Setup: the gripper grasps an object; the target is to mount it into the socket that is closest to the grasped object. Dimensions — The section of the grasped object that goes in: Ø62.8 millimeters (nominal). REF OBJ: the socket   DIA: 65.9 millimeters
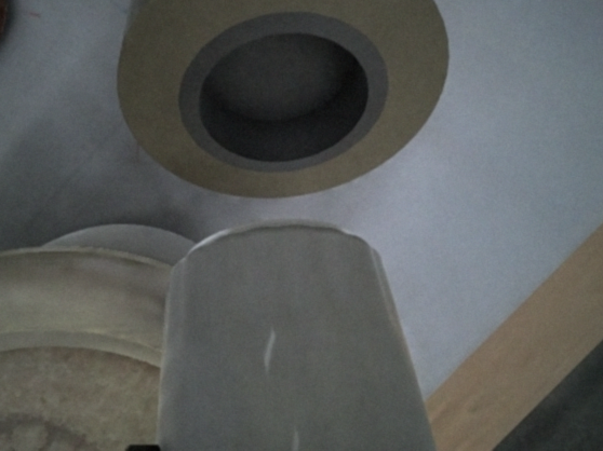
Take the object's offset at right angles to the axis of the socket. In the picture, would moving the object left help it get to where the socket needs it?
No
